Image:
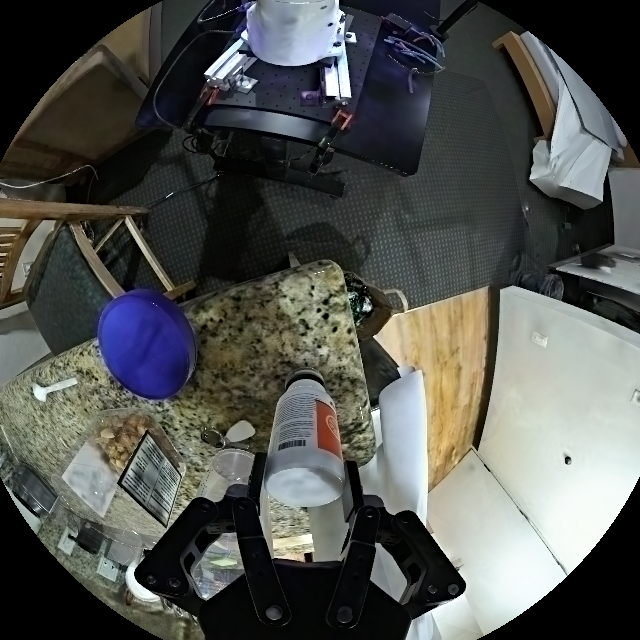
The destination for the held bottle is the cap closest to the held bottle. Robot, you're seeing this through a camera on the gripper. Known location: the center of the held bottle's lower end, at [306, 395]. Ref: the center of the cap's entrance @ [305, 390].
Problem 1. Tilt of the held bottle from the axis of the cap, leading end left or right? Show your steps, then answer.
Leading end at [306, 395]
50 mm back along its center line: [305, 432]
If it were straight, that would be at [312, 432]
The difference has a component of 6.5 px left
At about 1.31 px/mm, that's 6.5 / 1.31 = 5.0 mm
Its back end leans asin(5.0 / 50) = 6° that way, so its leading end points right
=> right

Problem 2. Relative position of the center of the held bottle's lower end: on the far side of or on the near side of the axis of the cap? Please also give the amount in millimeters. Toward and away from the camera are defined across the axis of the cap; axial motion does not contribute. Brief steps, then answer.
Leading end at [306, 395], cap at [305, 390]
Gap along the axis ≈ 12.7 mm
Pushed straight in, it lands at [305, 388]
Its miss has a component of 2.7 px to the near side
Scale that way ≈ 0.83 px/mm
Offset = 2.7 / 0.83 = 3.3 mm
=> near side, 3.3 mm

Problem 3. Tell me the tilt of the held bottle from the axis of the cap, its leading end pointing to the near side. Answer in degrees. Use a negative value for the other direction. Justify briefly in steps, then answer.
If it were straight, the held bottle would be seen about 36° from end-on
It's seen about 35° from end-on
Its back end leans 36 - 35 = 1° to the near side, so its leading end points to the far side
=> -1

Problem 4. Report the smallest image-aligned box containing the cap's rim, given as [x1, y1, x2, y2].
[286, 374, 324, 405]

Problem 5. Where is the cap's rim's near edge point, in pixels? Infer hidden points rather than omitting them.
[303, 374]

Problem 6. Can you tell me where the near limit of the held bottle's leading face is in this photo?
[303, 379]

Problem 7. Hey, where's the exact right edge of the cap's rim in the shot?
[324, 388]

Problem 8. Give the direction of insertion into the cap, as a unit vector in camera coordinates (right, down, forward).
[-0.14, -0.31, 0.94]

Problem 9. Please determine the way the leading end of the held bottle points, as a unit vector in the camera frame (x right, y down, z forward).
[-0.03, -0.30, 0.95]

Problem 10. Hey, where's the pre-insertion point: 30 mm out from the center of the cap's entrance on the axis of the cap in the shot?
[308, 409]
